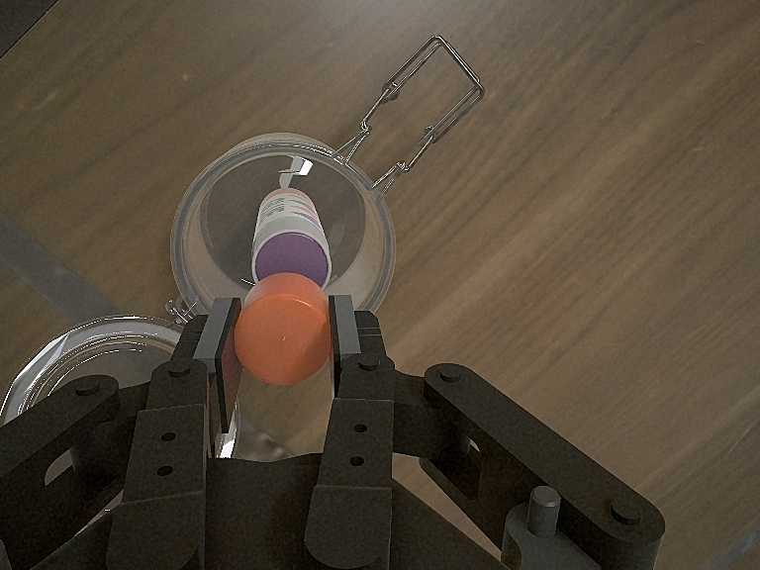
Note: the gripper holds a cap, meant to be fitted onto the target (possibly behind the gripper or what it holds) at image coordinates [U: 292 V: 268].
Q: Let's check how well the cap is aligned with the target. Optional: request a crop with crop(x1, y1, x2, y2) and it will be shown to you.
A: crop(90, 230, 370, 510)
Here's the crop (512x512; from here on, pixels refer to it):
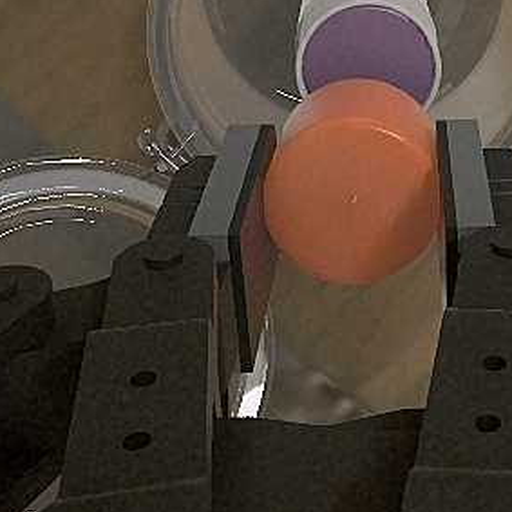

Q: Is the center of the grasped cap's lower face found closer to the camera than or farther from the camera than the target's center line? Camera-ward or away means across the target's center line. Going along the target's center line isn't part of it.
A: farther

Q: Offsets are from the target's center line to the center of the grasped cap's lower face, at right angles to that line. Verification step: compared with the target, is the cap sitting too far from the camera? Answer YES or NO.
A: YES

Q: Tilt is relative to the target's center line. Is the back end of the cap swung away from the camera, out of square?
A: No

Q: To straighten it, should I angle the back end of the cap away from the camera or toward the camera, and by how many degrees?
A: Away from the camera, 2 degrees

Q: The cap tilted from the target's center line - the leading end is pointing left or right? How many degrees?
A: 3° right

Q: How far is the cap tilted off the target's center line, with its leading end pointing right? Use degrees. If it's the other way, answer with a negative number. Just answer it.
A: +3

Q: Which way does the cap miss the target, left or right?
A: left

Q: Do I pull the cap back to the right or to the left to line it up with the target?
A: right

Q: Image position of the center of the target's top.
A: [369, 70]

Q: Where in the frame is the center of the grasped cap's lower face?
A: [359, 155]

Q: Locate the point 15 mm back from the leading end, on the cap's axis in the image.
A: [355, 183]

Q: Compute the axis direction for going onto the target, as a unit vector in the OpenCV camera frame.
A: [-0.16, -0.28, 0.95]

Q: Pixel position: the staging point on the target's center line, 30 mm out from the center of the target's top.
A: [373, 121]

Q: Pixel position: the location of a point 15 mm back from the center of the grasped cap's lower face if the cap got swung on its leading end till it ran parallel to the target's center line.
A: [361, 186]

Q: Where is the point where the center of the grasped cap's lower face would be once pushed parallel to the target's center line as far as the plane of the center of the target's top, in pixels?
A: [359, 144]
